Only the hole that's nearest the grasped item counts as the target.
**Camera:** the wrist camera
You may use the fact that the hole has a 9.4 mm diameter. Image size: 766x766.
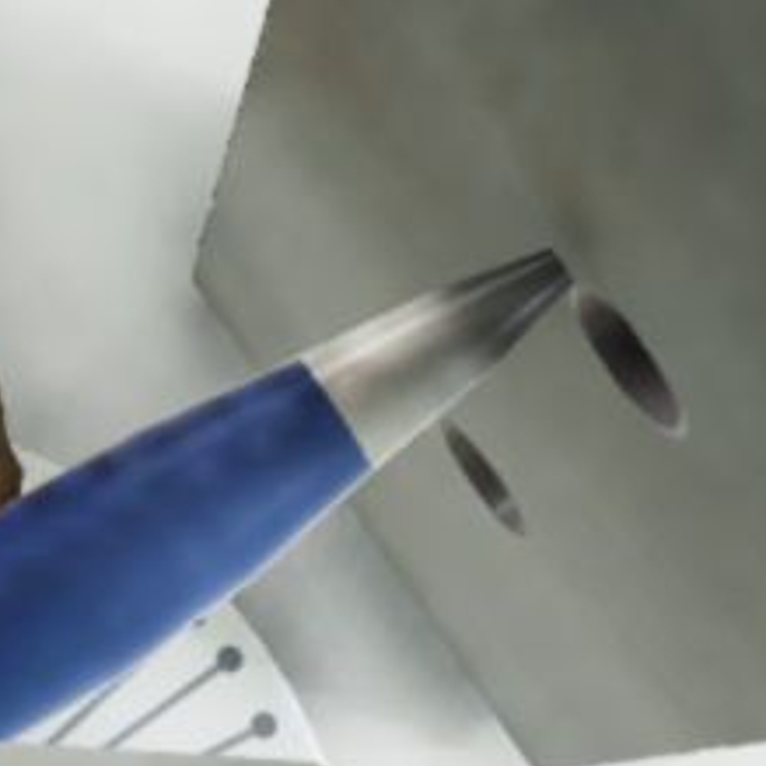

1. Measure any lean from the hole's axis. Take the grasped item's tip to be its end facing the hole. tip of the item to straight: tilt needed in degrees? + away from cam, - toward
+7°

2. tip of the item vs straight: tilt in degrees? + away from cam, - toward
-7°

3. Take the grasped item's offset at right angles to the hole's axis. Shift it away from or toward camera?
Away

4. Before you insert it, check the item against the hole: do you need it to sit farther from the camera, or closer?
Farther

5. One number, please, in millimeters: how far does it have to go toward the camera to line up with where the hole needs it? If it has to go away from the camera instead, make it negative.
-5.5 mm

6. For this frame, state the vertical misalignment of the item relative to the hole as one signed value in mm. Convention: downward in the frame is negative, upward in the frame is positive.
+6.5 mm
